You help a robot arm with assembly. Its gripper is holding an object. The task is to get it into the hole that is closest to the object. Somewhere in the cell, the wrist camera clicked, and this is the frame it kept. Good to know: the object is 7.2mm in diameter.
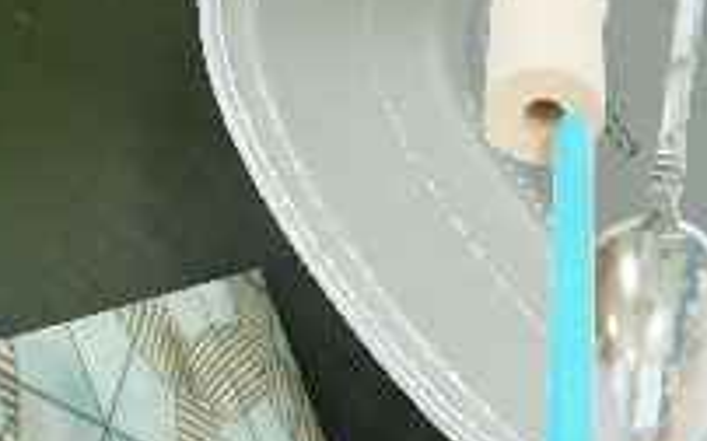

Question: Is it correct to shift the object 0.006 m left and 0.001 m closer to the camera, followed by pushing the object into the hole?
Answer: No. Tilt the object's back end 2 degrees closer to the camera, pivoting on its leading end. Then make that move, and guide it straight in.
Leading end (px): (573, 126)
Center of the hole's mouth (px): (544, 117)
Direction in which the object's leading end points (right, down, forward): [0.04, -0.65, 0.76]
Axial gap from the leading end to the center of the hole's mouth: 0.002 m
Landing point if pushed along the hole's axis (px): (573, 119)
